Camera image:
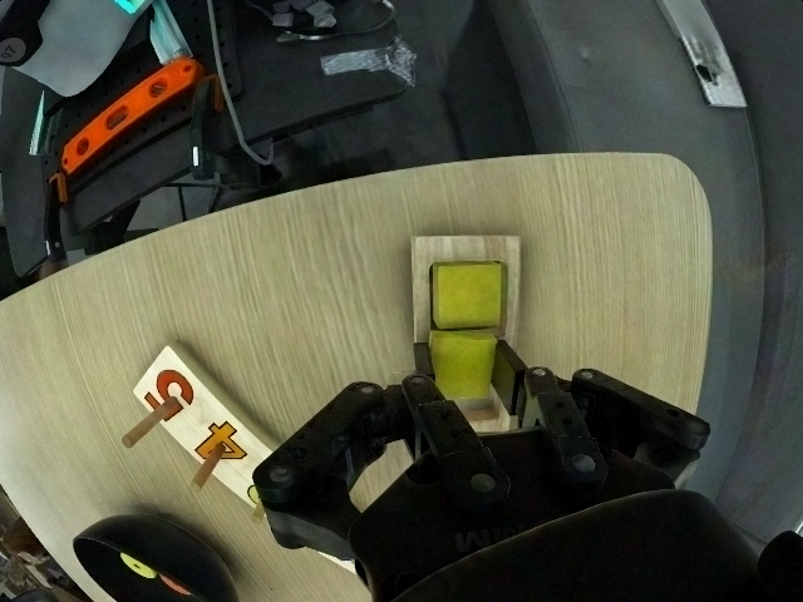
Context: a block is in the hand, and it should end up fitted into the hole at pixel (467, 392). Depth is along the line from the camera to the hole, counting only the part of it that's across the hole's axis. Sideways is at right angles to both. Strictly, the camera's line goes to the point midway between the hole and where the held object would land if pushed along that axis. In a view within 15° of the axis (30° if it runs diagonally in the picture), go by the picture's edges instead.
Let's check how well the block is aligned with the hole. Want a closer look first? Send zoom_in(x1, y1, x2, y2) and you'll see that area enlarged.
zoom_in(310, 240, 570, 500)
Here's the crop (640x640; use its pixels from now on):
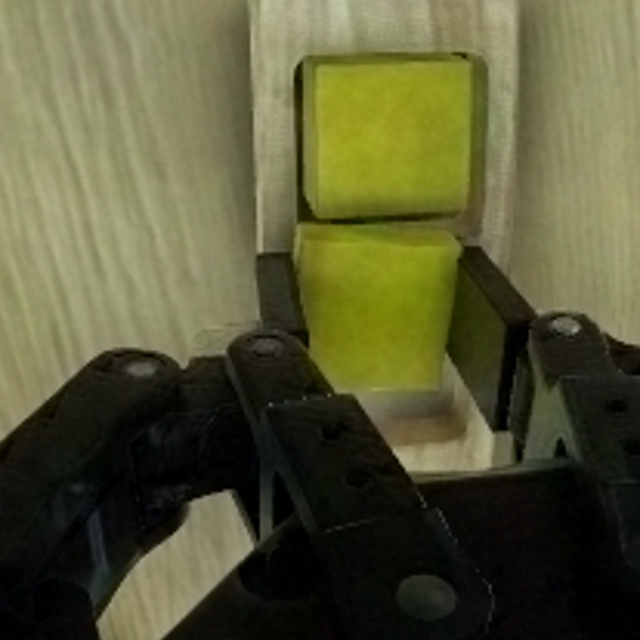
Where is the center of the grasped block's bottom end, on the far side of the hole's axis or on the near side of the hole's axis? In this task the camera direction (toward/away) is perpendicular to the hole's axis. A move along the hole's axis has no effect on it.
near side
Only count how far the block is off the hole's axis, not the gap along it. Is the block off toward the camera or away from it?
toward
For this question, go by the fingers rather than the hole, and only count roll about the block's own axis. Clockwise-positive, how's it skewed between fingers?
+5.6°
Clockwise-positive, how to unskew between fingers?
-5.6°
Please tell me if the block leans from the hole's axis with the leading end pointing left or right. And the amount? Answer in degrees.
right, 1.0°
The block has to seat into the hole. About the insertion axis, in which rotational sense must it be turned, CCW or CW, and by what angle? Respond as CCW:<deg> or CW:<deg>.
CCW:6.1
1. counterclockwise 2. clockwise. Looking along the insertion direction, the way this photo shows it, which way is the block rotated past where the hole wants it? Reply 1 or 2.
2
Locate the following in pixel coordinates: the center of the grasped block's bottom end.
[364, 298]
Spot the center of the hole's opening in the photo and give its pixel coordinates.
[388, 375]
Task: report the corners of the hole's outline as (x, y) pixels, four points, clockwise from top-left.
[298, 300], [480, 287], [467, 439], [298, 456]
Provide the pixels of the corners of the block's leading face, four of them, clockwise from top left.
[296, 220], [449, 229], [426, 368], [281, 364]
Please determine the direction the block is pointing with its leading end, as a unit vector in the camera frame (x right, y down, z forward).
[-0.03, -0.21, 0.98]
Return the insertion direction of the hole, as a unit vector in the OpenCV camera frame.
[-0.05, -0.21, 0.98]
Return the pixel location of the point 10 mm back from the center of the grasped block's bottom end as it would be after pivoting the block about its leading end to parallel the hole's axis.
[375, 317]
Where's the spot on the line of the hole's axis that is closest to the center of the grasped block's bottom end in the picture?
[393, 384]
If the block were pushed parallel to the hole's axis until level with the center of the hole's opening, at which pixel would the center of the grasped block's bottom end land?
[360, 290]
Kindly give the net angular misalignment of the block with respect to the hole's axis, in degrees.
1.3°
